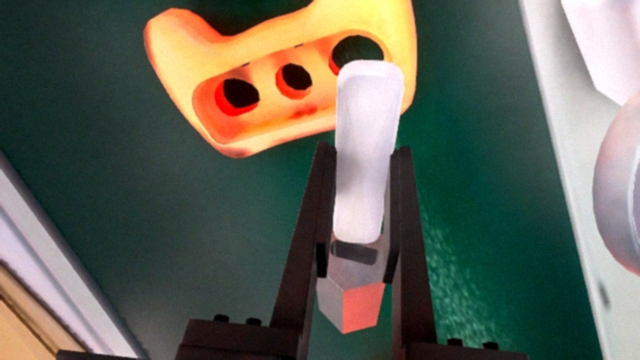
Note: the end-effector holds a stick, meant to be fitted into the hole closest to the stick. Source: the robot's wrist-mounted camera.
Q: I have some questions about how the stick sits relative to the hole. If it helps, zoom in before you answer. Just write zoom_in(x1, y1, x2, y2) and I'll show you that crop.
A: zoom_in(230, 90, 450, 310)
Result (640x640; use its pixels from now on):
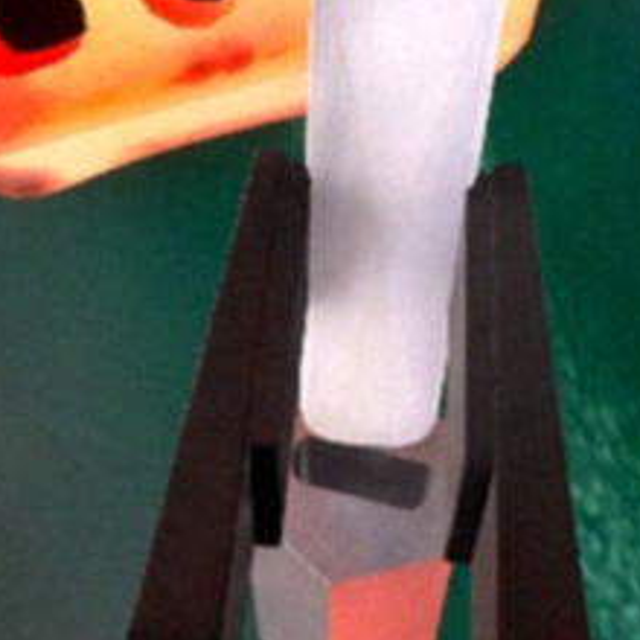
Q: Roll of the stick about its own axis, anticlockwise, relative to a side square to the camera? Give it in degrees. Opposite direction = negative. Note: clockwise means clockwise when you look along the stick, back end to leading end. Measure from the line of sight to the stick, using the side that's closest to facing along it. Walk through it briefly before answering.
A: Across its leading end, its midline runs from (318, 429) to (414, 436)
Square to the camera, that would run from (318, 427) to (414, 437)
So it's rolled about 2° anticlockwise
Final answer: +2
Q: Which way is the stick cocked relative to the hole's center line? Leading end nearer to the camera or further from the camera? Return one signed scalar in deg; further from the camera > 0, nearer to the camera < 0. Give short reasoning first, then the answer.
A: Leading end at (366, 432)
50 mm back along its center line: (388, 196)
If it were straight, that would be at (378, 235)
The difference has a component of 41.4 px further from the camera
At about 6.45 px/mm, that's 41.4 / 6.45 = 6.4 mm
Its back end leans asin(6.4 / 50) = 7° that way, so its leading end points nearer to the camera
Final answer: -7
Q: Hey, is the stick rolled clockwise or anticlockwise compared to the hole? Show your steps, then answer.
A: Across its leading end, its midline runs from (318, 429) to (414, 436)
Matched to the hole, that would run from (319, 421) to (413, 443)
So it's rolled about 11° anticlockwise
Final answer: Anticlockwise
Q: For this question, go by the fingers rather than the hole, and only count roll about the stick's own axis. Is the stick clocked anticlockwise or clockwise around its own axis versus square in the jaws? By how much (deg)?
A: 1 degree anticlockwise
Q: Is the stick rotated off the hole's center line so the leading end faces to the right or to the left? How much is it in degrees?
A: 1 degree left
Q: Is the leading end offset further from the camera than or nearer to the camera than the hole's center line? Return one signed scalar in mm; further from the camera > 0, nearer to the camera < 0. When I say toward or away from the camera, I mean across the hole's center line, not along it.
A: +2.6
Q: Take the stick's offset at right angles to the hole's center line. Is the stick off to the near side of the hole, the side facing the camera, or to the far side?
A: far
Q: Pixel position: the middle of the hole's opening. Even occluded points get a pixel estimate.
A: (360, 472)
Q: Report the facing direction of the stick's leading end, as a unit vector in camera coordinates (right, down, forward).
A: [0.01, 0.69, 0.73]
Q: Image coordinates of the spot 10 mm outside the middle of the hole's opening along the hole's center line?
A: (362, 443)
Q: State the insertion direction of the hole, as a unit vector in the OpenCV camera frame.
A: [0.04, 0.59, 0.81]
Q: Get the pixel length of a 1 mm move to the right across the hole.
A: 6.3
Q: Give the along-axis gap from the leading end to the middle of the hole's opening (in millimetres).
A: 8.6
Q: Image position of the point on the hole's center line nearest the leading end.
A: (362, 447)
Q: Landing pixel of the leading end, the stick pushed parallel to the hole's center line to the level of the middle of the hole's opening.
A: (364, 458)
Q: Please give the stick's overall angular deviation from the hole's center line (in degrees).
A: 7
